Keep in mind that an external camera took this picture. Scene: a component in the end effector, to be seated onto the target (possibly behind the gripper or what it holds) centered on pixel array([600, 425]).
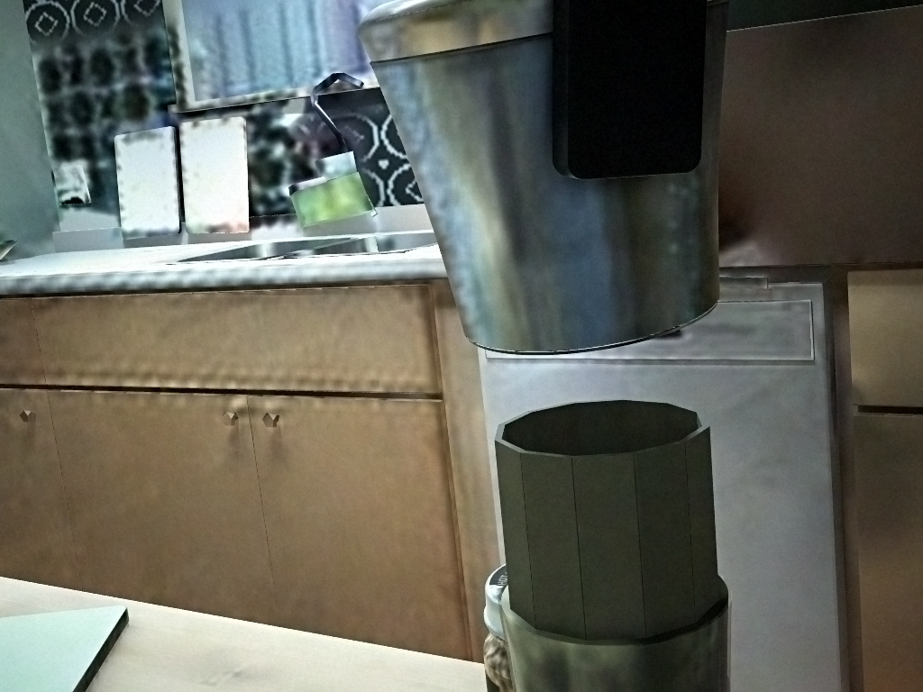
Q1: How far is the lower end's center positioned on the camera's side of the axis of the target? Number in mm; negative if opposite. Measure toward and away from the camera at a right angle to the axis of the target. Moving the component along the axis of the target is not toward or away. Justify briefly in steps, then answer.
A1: Lower end at (589, 312), target at (600, 425)
Gap along the axis ≈ 24.3 mm
Pushed straight on, it lands at (598, 436)
Its miss has a component of 10.6 px towards the camera
Scale that way ≈ 1.4 px/mm
Offset = 10.6 / 1.4 = 7.6 mm
=> 7.6

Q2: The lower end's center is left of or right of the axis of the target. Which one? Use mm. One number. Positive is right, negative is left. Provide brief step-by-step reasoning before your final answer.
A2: Lower end at (589, 312), target at (600, 425)
Gap along the axis ≈ 24.3 mm
Pushed straight on, it lands at (598, 436)
Its miss has a component of 2.3 px left
Scale that way ≈ 5.13 px/mm
Offset = 2.3 / 5.13 = 0.4 mm
=> -0.4

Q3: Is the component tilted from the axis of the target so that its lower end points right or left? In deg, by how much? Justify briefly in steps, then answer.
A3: Lower end at (589, 312)
50 mm back along its center line: (549, 42)
If it were straight, that would be at (569, 39)
The difference has a component of 19.9 px left
At about 5.65 px/mm, that's 19.9 / 5.65 = 3.5 mm
Its rear end leans asin(3.5 / 50) = 4° that way, so its lower end points right
=> 4 deg right

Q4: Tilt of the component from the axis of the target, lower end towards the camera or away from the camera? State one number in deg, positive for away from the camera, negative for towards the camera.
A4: 6

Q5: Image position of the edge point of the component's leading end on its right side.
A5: (720, 293)

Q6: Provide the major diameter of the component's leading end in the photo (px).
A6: 259

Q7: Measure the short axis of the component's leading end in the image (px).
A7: 71

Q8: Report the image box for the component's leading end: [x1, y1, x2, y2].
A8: [464, 276, 720, 355]

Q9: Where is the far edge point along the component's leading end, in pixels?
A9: (586, 281)

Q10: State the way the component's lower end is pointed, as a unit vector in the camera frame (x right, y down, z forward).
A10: [0.18, 0.94, 0.28]

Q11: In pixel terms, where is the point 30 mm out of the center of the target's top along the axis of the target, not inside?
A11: (589, 276)
